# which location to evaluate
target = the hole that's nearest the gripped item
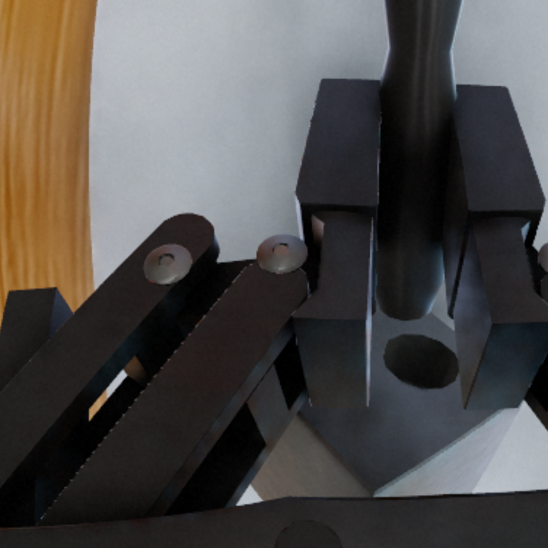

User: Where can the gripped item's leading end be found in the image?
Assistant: [404, 307]
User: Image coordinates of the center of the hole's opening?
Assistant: [421, 360]
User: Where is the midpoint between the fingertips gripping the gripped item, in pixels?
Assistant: [411, 136]
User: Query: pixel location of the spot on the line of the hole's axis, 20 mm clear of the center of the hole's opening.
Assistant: [457, 258]
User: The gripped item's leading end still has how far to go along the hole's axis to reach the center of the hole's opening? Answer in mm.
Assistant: 11.0 mm
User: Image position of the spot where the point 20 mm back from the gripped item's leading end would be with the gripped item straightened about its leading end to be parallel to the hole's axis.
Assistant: [442, 186]
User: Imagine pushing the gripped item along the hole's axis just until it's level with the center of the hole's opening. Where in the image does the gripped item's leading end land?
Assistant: [388, 360]
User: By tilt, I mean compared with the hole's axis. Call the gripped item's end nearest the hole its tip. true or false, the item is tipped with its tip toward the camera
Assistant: false
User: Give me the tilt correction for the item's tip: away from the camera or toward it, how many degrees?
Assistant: Toward the camera, 7°
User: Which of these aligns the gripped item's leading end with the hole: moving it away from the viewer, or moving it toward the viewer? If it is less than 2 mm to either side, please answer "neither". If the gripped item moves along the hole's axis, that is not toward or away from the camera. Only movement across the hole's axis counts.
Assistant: away
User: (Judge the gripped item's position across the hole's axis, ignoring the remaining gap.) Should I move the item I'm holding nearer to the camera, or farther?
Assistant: I should move it farther.
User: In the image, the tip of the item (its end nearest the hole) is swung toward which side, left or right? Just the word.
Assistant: right
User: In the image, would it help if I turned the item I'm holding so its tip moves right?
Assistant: No
